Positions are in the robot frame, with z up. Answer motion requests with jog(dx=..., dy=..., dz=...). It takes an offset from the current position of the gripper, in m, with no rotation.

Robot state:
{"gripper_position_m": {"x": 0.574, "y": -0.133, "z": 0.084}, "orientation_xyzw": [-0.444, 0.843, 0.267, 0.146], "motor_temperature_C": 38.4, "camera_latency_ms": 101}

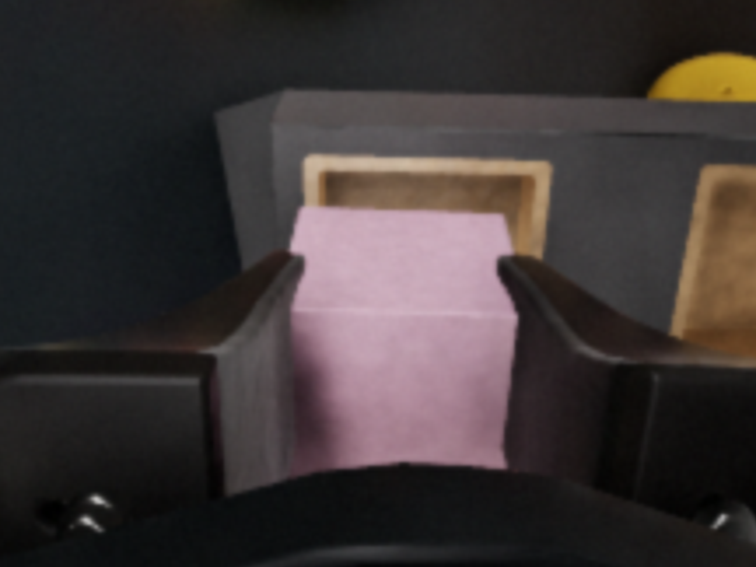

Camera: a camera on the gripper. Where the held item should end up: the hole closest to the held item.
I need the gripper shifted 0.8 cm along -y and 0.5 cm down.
jog(dx=0.000, dy=-0.008, dz=-0.005)
